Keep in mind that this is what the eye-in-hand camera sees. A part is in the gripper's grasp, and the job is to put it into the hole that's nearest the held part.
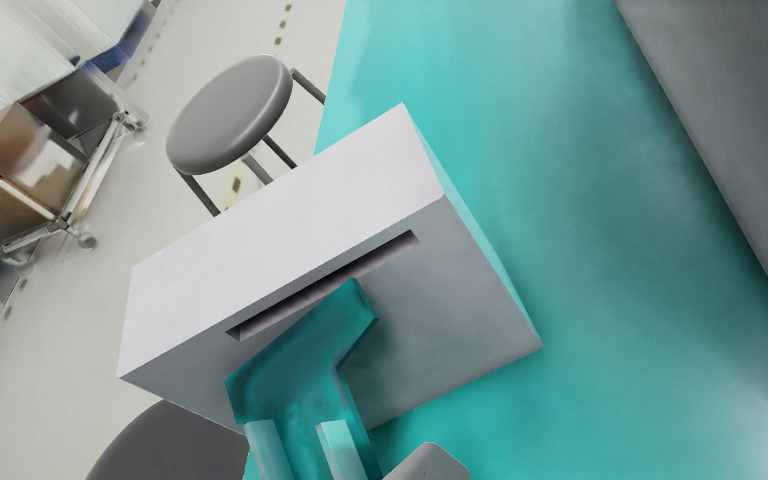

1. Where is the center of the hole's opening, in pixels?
(320, 288)
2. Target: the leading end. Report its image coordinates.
(285, 330)
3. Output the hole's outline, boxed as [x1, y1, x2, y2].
[224, 229, 421, 342]
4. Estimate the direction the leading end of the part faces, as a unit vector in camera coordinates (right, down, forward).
[-0.42, -0.77, 0.48]
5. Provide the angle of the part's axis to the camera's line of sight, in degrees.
65.6
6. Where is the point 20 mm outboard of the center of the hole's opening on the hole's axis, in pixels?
(332, 360)
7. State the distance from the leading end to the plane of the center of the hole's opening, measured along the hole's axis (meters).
0.004
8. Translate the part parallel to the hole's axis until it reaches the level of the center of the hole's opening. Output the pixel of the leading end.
(283, 318)
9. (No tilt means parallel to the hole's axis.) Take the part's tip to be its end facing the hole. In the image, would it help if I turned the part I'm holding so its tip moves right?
Yes
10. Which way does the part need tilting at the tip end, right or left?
Right
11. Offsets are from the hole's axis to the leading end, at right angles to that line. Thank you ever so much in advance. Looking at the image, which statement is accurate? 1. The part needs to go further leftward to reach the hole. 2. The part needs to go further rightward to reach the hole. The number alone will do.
2
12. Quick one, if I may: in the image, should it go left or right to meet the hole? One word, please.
right
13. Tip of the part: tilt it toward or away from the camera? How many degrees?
Away, 12.2°
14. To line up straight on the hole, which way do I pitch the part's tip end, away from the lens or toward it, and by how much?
Away from the lens, 12.2°
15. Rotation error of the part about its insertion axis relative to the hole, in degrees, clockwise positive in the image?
-15.1
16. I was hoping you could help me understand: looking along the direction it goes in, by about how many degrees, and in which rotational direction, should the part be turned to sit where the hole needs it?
15.1° clockwise
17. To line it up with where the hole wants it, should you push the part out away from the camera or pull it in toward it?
Pull in
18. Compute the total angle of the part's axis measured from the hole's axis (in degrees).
17.5
